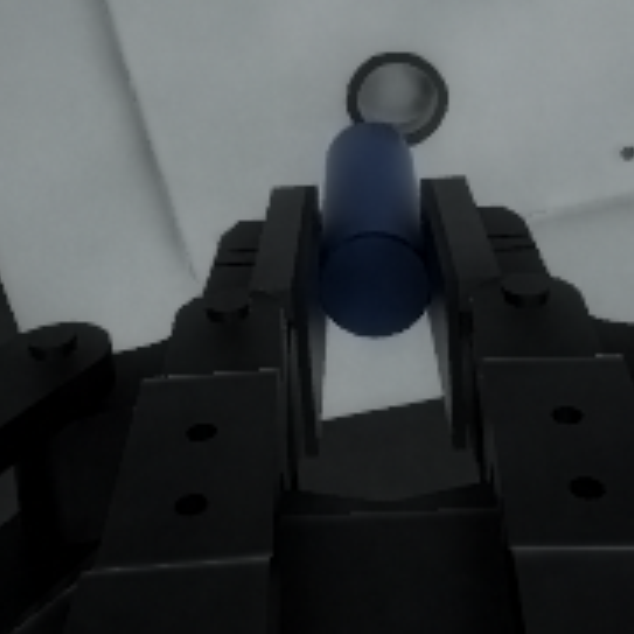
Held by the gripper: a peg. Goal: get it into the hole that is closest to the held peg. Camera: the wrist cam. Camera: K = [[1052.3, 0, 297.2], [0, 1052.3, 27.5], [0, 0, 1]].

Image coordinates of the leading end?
(369, 162)
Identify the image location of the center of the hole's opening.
(397, 100)
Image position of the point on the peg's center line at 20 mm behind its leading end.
(370, 203)
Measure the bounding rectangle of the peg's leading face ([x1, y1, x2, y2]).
[325, 121, 412, 203]
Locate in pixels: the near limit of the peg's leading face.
(365, 121)
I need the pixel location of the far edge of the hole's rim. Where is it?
(400, 137)
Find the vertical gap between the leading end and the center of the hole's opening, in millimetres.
33.7
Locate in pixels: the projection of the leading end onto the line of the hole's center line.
(405, 164)
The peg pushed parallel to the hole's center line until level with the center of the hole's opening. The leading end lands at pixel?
(366, 99)
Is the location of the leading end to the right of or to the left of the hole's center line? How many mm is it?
6.6 mm left
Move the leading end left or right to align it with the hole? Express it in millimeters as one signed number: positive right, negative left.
6.6
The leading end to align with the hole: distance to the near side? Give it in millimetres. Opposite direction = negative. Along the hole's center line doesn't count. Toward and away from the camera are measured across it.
-0.8
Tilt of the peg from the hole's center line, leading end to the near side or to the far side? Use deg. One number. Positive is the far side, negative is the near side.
4
